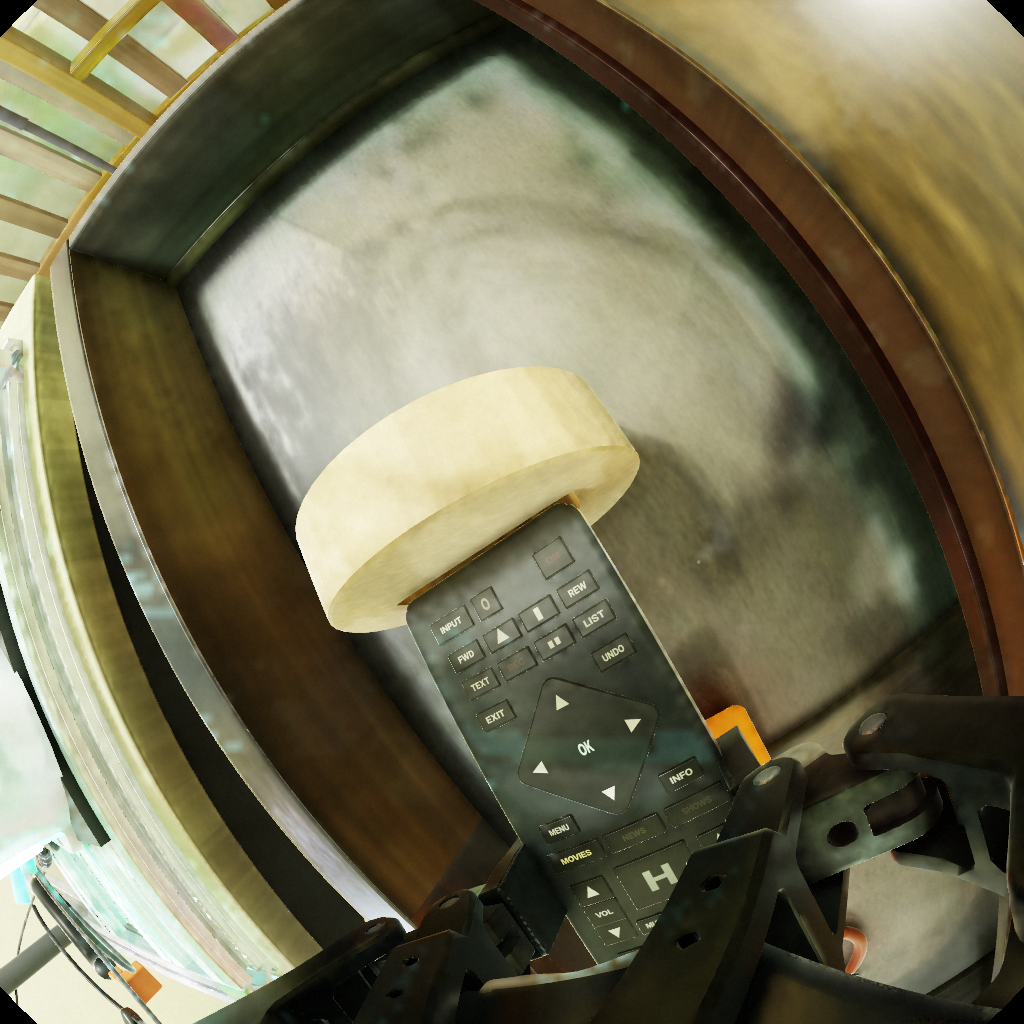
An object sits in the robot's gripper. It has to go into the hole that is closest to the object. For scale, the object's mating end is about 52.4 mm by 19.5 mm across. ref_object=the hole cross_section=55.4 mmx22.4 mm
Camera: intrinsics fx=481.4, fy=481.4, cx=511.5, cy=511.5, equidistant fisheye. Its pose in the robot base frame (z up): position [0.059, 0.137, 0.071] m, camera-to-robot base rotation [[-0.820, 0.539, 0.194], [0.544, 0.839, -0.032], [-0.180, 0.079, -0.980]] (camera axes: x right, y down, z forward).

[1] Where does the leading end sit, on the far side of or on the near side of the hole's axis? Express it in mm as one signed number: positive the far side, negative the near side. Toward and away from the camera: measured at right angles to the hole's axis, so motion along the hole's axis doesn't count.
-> -5
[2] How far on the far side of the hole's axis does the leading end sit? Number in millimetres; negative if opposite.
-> -5
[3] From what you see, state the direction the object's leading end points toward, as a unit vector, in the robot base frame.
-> [0.01, -0.95, -0.32]
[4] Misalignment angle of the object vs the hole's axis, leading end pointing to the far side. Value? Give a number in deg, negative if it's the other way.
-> 3
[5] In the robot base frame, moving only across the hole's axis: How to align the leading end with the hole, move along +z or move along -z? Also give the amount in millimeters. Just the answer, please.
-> -z, 4 mm
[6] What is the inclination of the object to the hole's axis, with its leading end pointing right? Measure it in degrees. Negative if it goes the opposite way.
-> 0
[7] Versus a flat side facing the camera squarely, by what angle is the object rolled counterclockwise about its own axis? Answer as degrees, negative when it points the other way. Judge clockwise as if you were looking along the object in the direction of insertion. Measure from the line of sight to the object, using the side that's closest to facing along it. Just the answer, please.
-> 18
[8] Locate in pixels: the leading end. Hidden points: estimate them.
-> [492, 557]
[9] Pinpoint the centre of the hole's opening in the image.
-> [492, 555]
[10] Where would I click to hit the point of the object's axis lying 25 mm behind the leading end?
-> [538, 642]
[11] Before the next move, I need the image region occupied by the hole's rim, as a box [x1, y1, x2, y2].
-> [397, 493, 579, 605]
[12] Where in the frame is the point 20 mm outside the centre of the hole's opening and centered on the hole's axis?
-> [528, 620]
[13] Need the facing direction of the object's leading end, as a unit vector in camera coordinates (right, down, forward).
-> [-0.47, -0.81, 0.35]
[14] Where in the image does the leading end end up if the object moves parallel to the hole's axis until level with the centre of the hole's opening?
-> [489, 552]
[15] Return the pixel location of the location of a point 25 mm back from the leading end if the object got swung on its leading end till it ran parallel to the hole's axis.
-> [539, 642]
